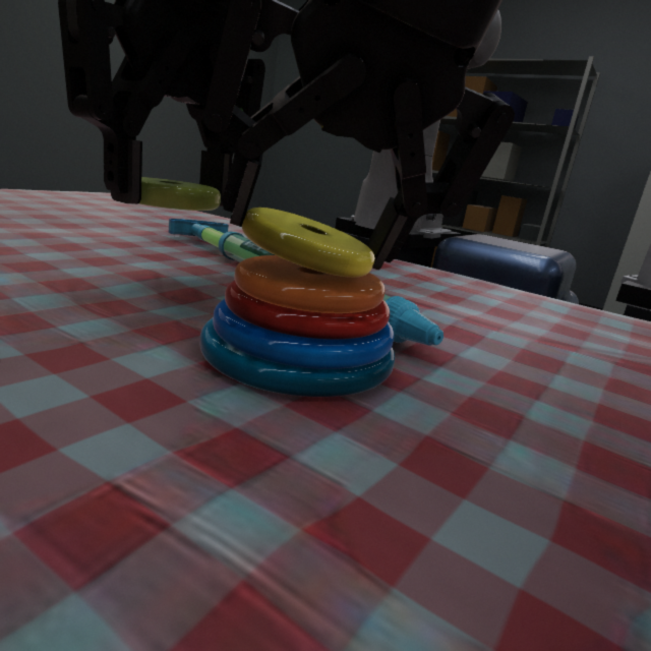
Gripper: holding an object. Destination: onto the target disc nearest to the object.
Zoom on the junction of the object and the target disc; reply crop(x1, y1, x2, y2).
crop(140, 140, 410, 410)
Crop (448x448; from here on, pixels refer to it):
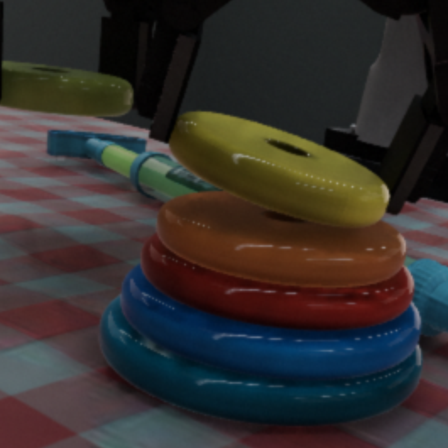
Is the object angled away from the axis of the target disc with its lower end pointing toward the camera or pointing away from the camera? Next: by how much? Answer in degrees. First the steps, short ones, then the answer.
If it were straight, the object would be seen about 80° from end-on
It's seen about 78° from end-on
Its tail end leans 80 - 78 = 2° toward the camera, so its lower end points away from the camera
Final answer: Away, 2°
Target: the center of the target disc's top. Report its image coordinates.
x=285, y=216
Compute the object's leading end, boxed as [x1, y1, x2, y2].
[170, 146, 374, 230]
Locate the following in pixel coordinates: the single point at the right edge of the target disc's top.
x=402, y=232
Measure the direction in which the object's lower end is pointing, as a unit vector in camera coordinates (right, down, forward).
[-0.33, 0.88, 0.33]
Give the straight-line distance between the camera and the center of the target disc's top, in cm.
27.8 cm
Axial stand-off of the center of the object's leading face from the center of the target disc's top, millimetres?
10.9 mm
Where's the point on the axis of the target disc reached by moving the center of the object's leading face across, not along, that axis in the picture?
x=289, y=185
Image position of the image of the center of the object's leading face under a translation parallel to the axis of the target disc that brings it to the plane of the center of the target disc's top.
x=270, y=217
